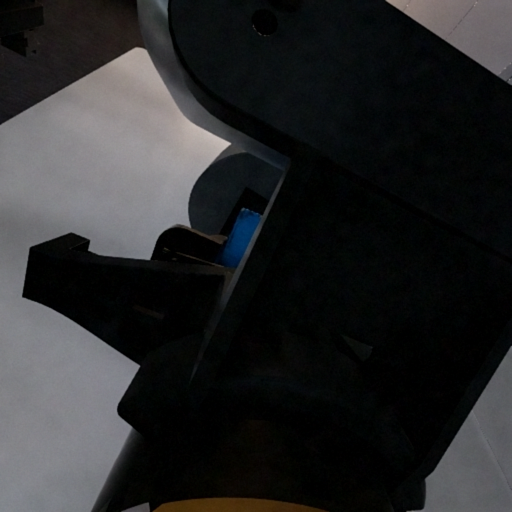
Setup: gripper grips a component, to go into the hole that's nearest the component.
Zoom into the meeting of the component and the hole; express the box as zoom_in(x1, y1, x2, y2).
zoom_in(140, 120, 360, 340)
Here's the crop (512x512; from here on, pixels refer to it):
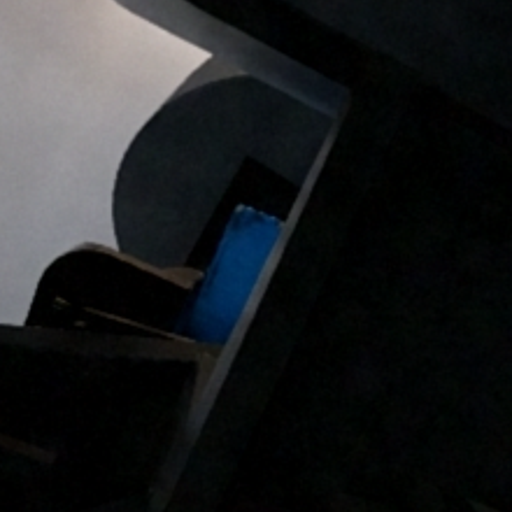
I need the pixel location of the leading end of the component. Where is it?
[291, 277]
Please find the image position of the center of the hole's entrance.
[280, 257]
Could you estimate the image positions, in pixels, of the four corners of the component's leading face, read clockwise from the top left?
[238, 199], [399, 272], [331, 336], [202, 281]
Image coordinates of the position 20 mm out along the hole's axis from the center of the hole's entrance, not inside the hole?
[267, 294]
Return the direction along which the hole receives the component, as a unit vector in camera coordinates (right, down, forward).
[0.21, -0.65, 0.73]
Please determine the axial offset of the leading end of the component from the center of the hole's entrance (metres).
0.0097
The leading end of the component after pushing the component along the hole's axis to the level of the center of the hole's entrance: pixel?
[296, 259]
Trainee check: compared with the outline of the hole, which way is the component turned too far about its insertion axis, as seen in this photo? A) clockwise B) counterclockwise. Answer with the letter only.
B
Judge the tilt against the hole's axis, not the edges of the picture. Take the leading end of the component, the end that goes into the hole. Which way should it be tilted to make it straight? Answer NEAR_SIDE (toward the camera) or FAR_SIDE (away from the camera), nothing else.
FAR_SIDE
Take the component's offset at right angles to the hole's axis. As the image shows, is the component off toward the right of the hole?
Yes
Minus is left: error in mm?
5.4 mm
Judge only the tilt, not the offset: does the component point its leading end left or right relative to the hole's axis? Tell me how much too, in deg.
1° right
